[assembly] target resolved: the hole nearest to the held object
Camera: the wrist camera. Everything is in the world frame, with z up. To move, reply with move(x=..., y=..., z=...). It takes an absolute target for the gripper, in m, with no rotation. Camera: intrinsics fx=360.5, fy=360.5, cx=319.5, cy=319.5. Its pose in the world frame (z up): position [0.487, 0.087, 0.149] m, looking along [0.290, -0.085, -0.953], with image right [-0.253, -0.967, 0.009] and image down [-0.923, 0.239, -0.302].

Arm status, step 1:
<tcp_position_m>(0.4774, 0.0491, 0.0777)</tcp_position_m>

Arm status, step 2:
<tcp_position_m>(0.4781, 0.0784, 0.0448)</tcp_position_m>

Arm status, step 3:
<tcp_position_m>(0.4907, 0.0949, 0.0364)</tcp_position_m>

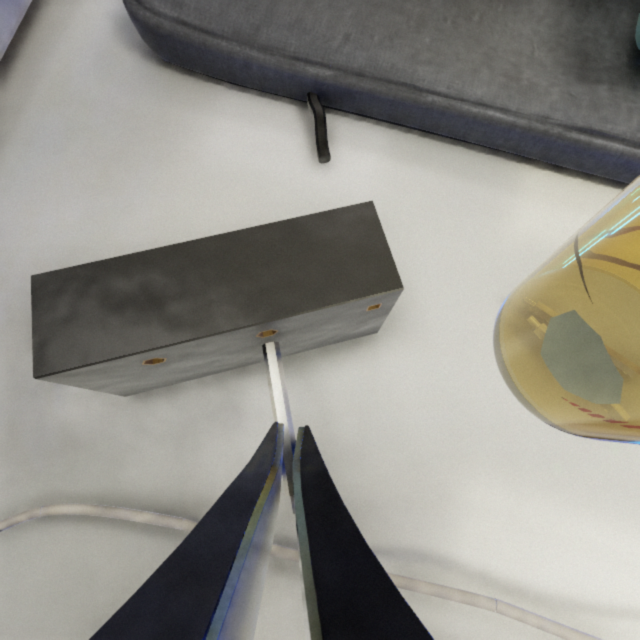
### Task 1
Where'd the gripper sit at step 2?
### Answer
(0.4781, 0.0784, 0.0448)

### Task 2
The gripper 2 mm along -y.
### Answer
move(x=0.4907, y=0.0929, z=0.0364)

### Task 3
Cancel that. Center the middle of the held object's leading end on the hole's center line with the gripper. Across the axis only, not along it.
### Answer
move(x=0.4907, y=0.0950, z=0.0395)
